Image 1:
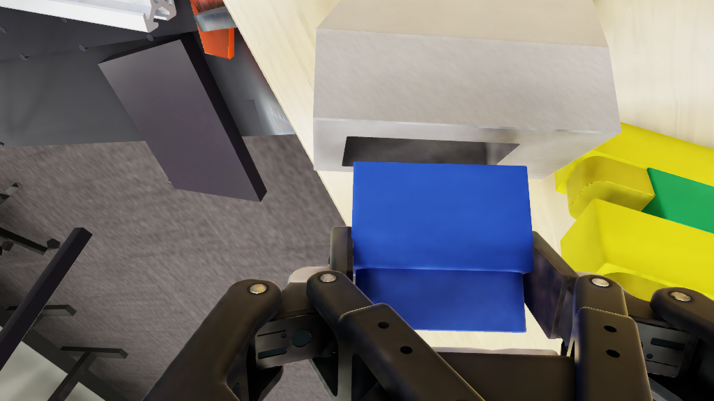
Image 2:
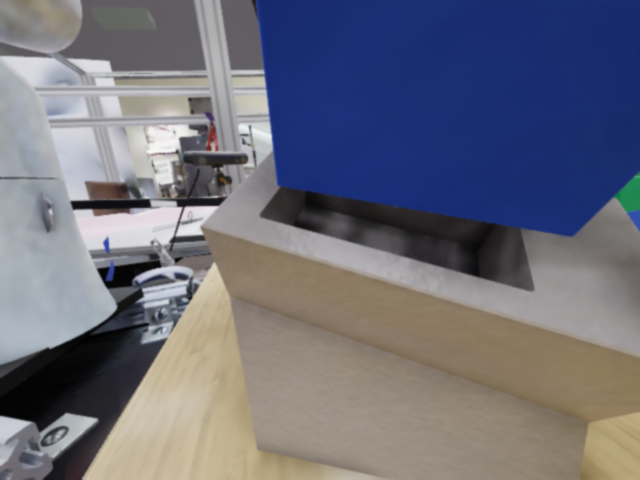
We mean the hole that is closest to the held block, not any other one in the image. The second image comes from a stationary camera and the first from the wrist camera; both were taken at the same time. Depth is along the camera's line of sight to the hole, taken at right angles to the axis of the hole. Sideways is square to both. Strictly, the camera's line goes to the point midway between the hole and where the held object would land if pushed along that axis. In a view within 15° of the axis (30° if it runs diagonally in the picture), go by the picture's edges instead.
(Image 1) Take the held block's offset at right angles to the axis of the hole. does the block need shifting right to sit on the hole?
no
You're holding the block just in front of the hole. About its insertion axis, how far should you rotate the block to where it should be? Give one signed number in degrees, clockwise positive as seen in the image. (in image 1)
+5°
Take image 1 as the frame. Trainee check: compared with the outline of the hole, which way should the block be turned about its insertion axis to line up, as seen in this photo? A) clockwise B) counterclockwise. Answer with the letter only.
A
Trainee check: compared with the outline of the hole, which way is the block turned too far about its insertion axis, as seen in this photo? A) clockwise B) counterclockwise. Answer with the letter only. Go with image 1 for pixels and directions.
B
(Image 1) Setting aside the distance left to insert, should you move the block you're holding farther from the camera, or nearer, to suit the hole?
Farther
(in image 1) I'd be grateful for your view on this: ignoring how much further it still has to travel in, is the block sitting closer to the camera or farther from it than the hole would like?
closer
